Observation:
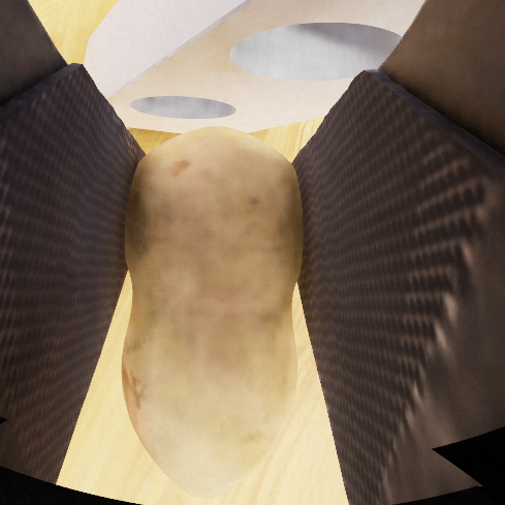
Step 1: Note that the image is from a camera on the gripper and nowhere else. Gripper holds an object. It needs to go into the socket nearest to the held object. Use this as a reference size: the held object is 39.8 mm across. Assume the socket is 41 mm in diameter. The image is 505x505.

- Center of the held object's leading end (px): (218, 127)
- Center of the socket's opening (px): (315, 57)
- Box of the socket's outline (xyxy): [229, 22, 409, 80]
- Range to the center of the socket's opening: 10.1 cm
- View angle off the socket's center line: 71°
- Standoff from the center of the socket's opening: 17 mm
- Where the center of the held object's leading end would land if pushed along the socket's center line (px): (221, 56)
